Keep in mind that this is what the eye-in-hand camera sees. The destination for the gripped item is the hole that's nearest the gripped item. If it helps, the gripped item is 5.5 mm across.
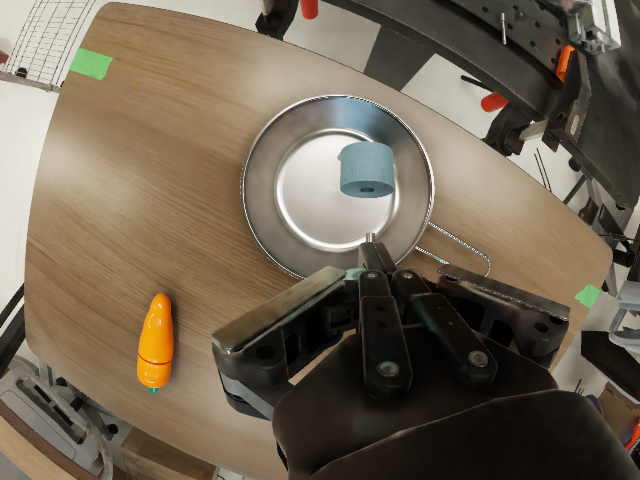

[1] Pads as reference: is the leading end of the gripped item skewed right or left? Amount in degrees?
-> Hard to tell from this view: probably between 7.0 deg left and 22.0 deg right. A closer look or another angle would help.

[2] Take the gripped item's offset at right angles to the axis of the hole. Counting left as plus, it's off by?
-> -2 mm

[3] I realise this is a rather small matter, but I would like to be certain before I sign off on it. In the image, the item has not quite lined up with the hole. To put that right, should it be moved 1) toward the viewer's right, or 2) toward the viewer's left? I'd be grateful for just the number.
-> 2

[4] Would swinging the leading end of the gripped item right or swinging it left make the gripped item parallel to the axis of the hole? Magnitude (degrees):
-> right, 3.6 deg

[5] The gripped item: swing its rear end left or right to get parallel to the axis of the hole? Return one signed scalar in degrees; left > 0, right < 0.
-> +3.6

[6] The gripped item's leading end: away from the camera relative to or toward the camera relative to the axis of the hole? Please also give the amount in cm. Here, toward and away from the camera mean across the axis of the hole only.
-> away, 0.1 cm
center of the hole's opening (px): (367,190)
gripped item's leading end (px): (370,233)
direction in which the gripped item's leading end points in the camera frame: [-0.03, -0.99, 0.10]
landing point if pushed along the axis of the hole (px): (370,190)
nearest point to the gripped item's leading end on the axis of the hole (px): (366,232)
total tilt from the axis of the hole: 5.9 deg
